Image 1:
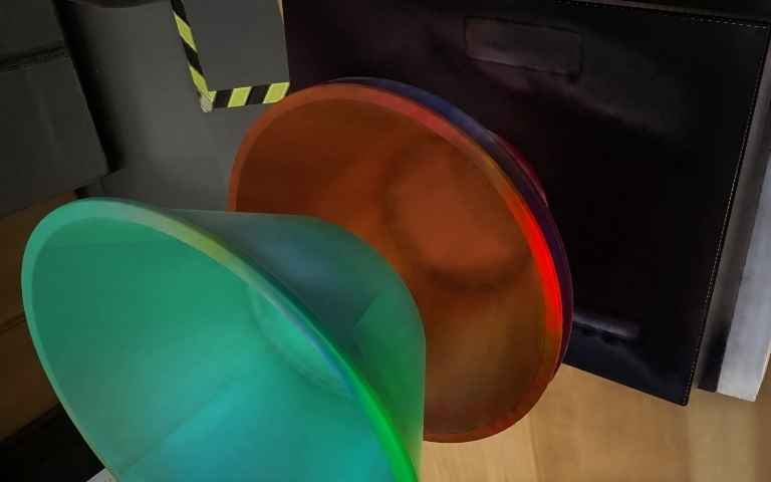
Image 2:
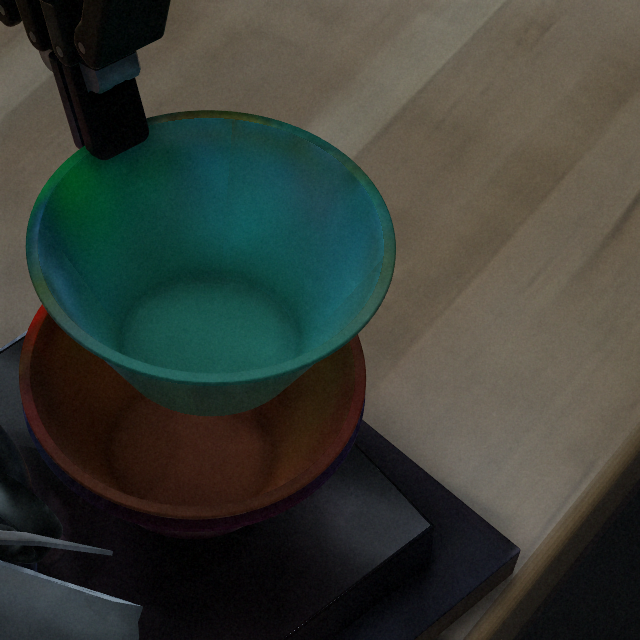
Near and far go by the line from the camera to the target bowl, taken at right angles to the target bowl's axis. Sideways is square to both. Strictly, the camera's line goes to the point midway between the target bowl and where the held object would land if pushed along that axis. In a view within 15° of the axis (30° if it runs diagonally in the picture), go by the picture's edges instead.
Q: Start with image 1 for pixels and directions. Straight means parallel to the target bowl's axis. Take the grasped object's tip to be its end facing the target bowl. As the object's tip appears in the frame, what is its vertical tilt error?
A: Tip tilted up

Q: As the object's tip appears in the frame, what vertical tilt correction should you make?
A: Tip tilted down

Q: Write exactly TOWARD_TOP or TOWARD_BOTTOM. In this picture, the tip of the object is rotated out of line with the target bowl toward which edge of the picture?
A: TOWARD_TOP

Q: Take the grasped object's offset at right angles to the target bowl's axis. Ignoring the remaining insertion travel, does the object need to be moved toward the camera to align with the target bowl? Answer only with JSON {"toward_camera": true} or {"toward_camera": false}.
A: {"toward_camera": true}
